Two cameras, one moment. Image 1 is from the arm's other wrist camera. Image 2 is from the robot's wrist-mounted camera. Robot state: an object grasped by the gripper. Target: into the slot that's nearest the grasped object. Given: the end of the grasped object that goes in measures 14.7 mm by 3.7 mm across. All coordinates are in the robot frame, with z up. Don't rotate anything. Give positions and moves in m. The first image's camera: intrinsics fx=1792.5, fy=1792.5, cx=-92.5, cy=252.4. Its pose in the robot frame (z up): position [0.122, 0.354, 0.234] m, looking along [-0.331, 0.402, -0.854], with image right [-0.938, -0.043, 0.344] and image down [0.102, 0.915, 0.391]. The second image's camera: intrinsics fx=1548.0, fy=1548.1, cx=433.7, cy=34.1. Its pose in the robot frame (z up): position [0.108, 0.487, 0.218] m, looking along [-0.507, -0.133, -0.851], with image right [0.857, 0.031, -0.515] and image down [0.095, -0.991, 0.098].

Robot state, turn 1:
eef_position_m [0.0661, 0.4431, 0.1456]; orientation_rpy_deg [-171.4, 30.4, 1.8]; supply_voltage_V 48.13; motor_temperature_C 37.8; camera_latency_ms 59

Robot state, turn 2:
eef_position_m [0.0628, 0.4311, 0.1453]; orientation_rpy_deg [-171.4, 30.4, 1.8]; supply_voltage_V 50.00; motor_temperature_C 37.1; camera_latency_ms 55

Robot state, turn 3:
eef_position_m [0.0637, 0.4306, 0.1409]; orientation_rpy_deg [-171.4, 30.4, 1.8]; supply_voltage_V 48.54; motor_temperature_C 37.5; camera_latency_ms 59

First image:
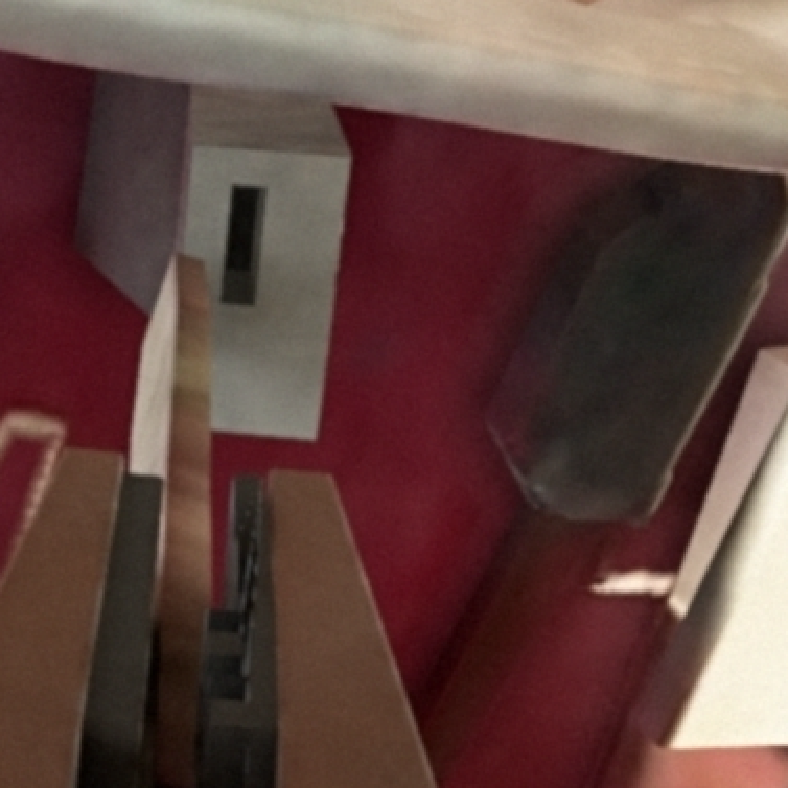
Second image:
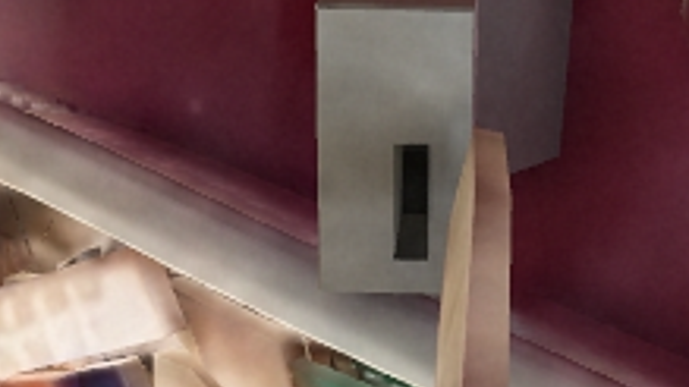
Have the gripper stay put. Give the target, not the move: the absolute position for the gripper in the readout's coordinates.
[0.0637, 0.4306, 0.1409]
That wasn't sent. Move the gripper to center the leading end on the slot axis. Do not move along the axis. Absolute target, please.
[0.0564, 0.4246, 0.1441]
